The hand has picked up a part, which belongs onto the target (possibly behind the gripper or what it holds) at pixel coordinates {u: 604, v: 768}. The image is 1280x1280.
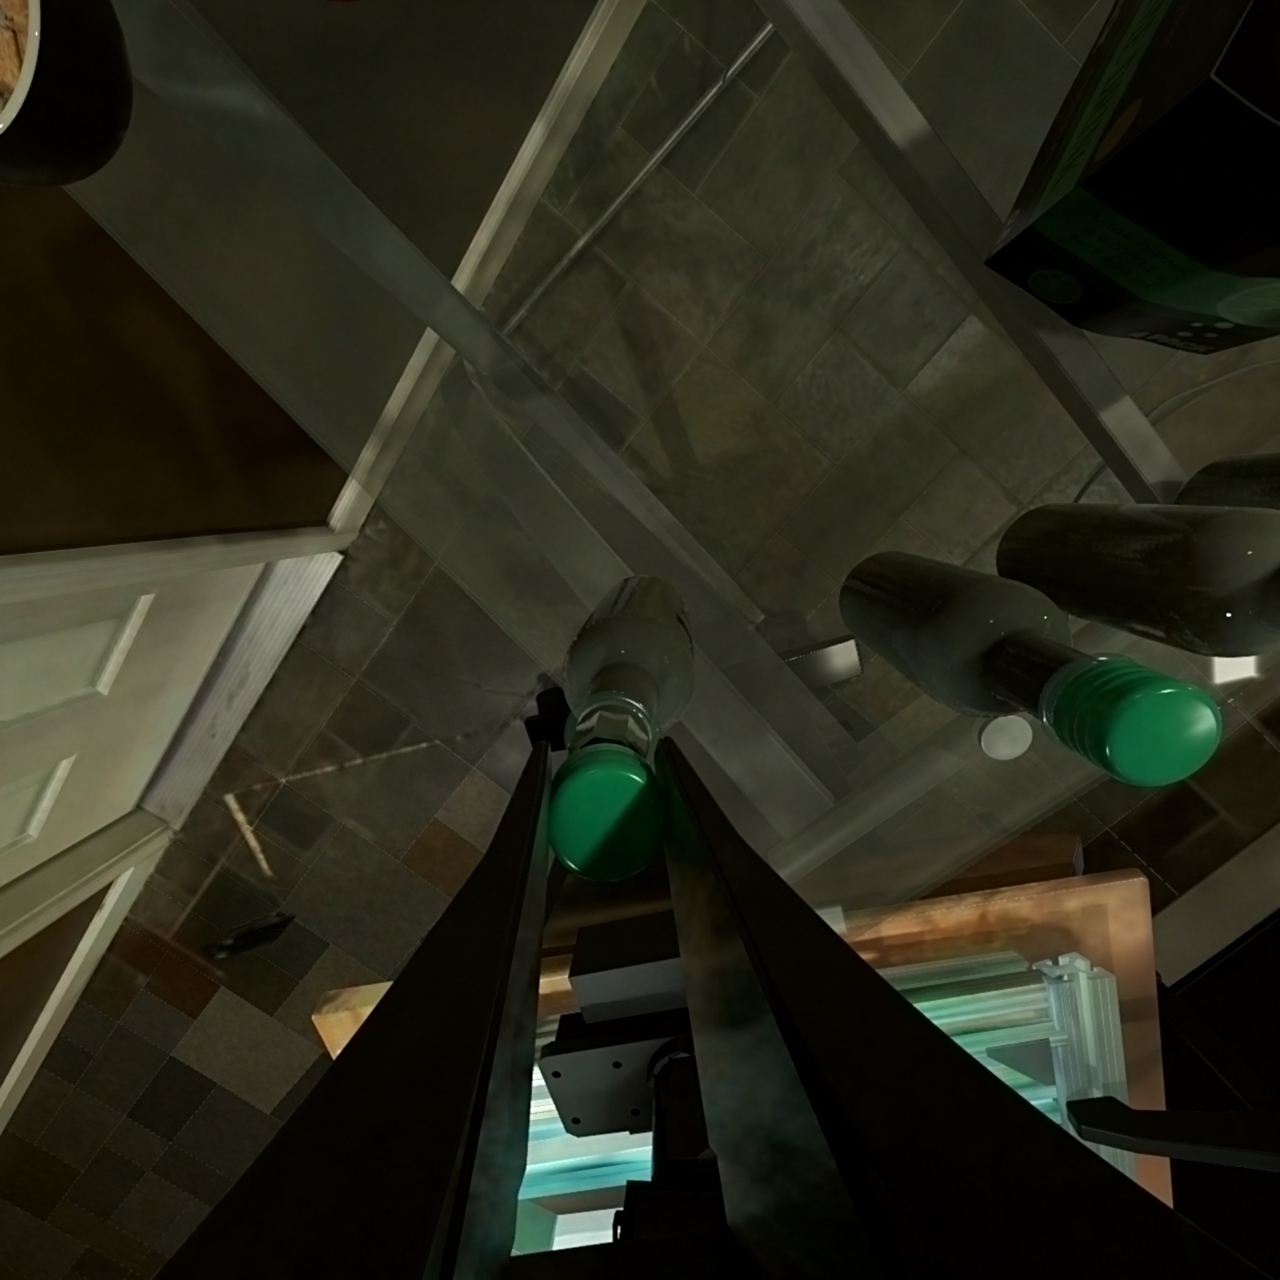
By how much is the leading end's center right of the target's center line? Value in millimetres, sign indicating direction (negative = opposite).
1.7

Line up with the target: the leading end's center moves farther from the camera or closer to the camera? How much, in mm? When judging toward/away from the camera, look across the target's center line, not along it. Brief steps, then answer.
Leading end at (604, 798), target at (604, 768)
Gap along the axis ≈ 7.5 mm
Pushed straight on, it lands at (608, 781)
Its miss has a component of 11.8 px farther from the camera
Scale that way ≈ 3.66 px/mm
Offset = 11.8 / 3.66 = 3.2 mm
Answer: 3.2 mm closer

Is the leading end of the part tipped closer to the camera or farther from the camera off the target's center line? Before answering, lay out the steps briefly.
Leading end at (604, 798)
10 mm back along its center line: (606, 813)
If it were straight, that would be at (598, 823)
The difference has a component of 10.9 px closer to the camera
At about 4.08 px/mm, that's 10.9 / 4.08 = 2.7 mm
Its tail end leans asin(2.7 / 10) = 16° that way, so its leading end points farther from the camera
Answer: farther

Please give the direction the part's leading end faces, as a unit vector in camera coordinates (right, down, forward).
[-0.11, -0.03, 0.99]

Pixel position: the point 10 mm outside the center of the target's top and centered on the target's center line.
(598, 790)
